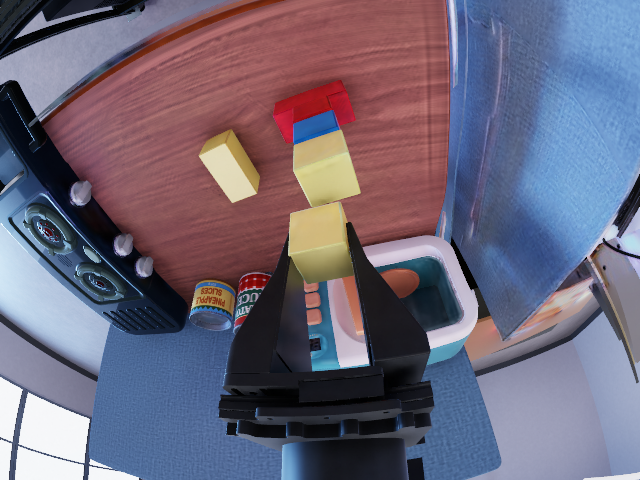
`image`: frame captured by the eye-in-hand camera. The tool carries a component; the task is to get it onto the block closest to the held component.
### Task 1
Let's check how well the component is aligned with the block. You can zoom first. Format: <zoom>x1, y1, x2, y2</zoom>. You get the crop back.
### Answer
<zoom>240, 90, 440, 290</zoom>
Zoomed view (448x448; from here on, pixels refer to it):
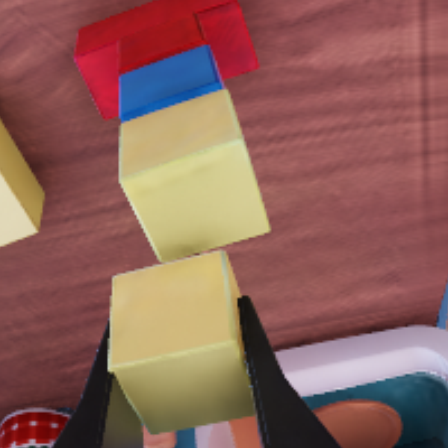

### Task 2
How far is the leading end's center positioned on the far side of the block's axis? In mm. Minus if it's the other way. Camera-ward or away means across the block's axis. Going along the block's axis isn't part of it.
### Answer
22.9

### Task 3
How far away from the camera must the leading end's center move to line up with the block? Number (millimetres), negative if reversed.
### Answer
-22.9

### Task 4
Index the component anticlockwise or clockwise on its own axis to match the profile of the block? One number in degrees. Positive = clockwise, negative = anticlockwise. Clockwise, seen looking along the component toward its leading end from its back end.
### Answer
-2.3

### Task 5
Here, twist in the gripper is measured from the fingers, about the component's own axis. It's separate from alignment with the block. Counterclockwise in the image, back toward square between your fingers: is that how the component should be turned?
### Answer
No

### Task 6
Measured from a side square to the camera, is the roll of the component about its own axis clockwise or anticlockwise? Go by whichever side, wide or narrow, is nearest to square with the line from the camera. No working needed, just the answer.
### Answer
Anticlockwise

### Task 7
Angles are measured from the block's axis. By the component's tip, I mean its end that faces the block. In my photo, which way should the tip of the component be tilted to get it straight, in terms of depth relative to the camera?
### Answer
Away from the camera
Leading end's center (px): (184, 301)
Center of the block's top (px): (198, 206)
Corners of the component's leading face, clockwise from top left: (111, 274), (225, 246), (251, 325), (149, 347)
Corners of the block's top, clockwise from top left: (116, 179), (243, 138), (273, 232), (159, 266)
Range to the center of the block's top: 15.8 cm
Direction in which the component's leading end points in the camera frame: [-0.03, -0.76, 0.65]
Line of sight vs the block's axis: 35.9 degrees
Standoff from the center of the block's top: 8.5 mm
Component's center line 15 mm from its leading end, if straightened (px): (189, 344)
